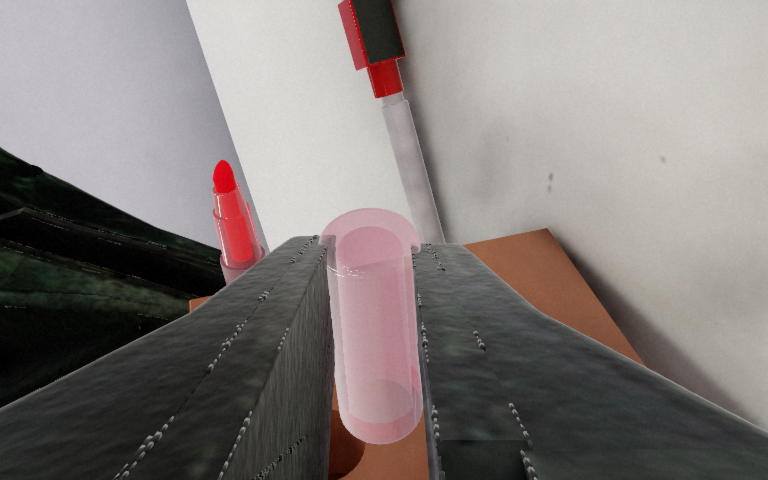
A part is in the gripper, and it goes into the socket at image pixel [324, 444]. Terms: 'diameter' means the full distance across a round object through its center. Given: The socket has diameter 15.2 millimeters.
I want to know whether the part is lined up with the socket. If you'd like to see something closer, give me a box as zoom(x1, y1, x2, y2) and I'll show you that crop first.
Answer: zoom(200, 100, 580, 480)
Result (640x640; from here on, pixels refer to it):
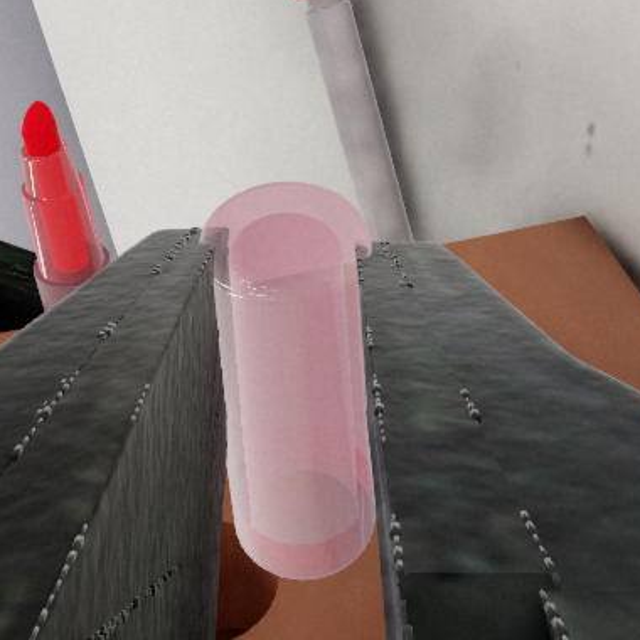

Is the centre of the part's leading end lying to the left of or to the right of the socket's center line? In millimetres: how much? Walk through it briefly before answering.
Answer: Leading end at (304, 516), socket at (209, 580)
Gap along the axis ≈ 16.2 mm
Pushed straight in, it lands at (311, 604)
Its miss has a component of 97.6 px to the right
Scale that way ≈ 9.2 px/mm
Offset = 97.6 / 9.2 = 10.6 mm
Answer: 10.6 mm right

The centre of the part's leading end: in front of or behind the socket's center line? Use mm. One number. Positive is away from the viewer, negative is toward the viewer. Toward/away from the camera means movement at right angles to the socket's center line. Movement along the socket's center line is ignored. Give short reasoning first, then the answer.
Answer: Leading end at (304, 516), socket at (209, 580)
Gap along the axis ≈ 16.2 mm
Pushed straight in, it lands at (311, 604)
Its miss has a component of 39.8 px toward the viewer
Scale that way ≈ 8.18 px/mm
Offset = 39.8 / 8.18 = 4.9 mm
Answer: -4.9

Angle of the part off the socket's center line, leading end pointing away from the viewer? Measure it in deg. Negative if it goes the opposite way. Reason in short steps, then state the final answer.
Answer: If it were straight, the part would be seen about 35° from end-on
It's seen about 31° from end-on
Its tail end leans 35 - 31 = 4° toward the viewer, so its leading end points away from the viewer
Answer: 4

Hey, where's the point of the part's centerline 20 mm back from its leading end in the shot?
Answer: (295, 391)

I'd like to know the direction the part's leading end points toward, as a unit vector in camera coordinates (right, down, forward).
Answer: [0.04, 0.71, 0.70]

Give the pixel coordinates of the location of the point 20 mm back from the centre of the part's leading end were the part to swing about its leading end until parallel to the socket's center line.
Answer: (295, 378)
